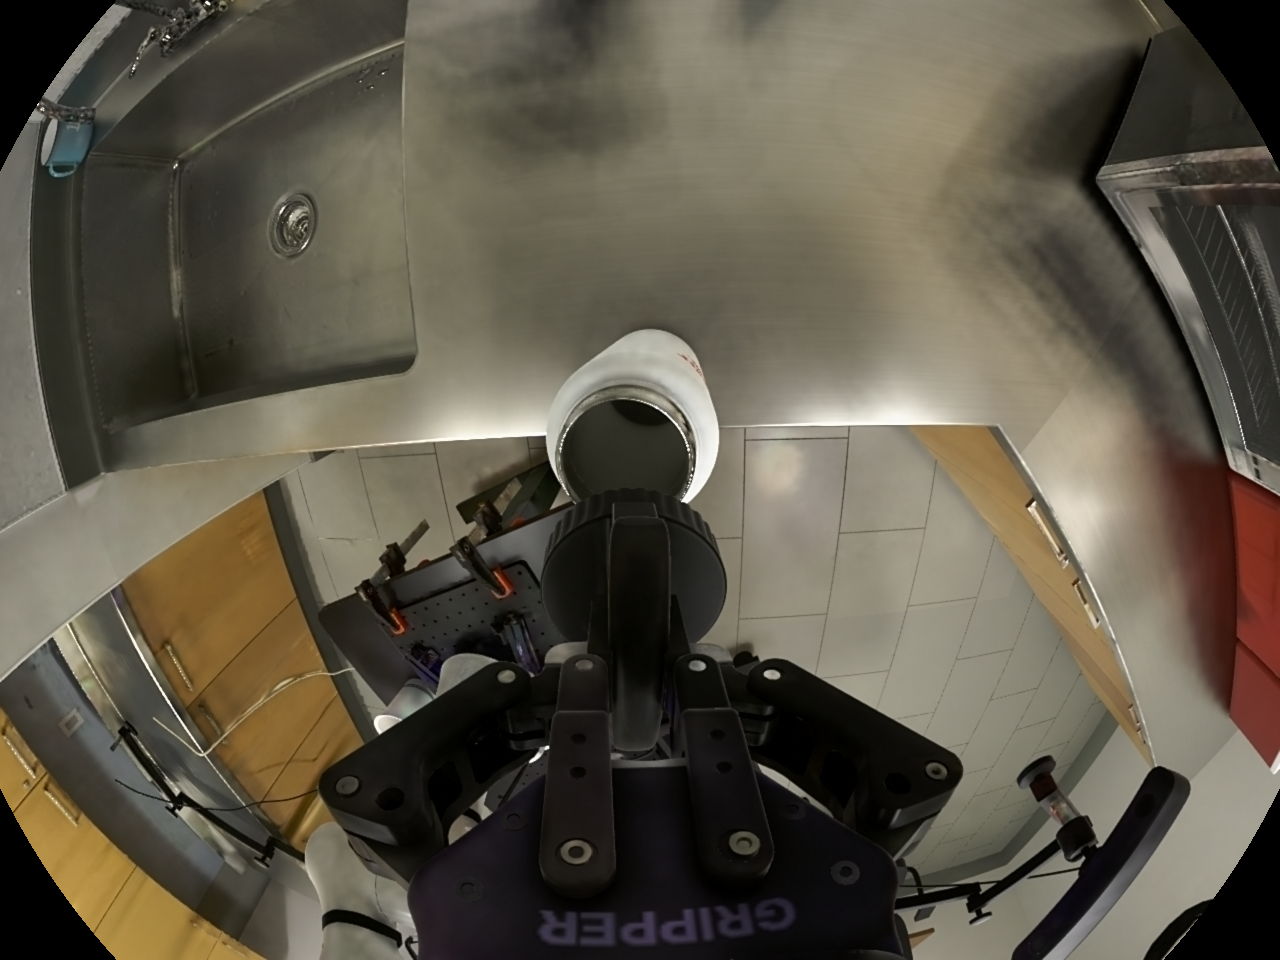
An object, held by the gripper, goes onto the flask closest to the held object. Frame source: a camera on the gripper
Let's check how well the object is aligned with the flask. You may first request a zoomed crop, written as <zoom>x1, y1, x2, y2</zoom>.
<zoom>390, 260, 910, 780</zoom>
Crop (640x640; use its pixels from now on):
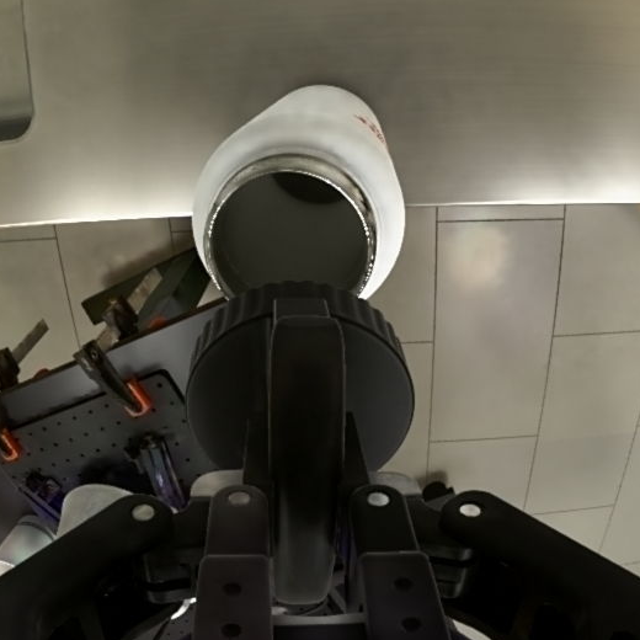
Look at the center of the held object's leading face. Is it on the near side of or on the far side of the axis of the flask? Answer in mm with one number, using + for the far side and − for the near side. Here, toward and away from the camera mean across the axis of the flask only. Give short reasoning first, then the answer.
Leading end at (298, 375), flask at (287, 250)
Gap along the axis ≈ 36.6 mm
Pushed straight on, it lands at (306, 325)
Its miss has a component of 69.3 px to the far side
Scale that way ≈ 2.49 px/mm
Offset = 69.3 / 2.49 = 27.8 mm
Answer: 27.8
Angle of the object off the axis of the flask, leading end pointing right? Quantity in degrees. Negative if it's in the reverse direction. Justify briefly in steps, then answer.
Leading end at (298, 375)
50 mm back along its center line: (299, 478)
If it were straight, that would be at (280, 475)
The difference has a component of 18.7 px right
At about 3.94 px/mm, that's 18.7 / 3.94 = 4.7 mm
Its rear end leans asin(4.7 / 50) = 5° that way, so its leading end points left
Answer: -5
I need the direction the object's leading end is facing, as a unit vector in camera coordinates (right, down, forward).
[-0.02, -0.38, 0.93]
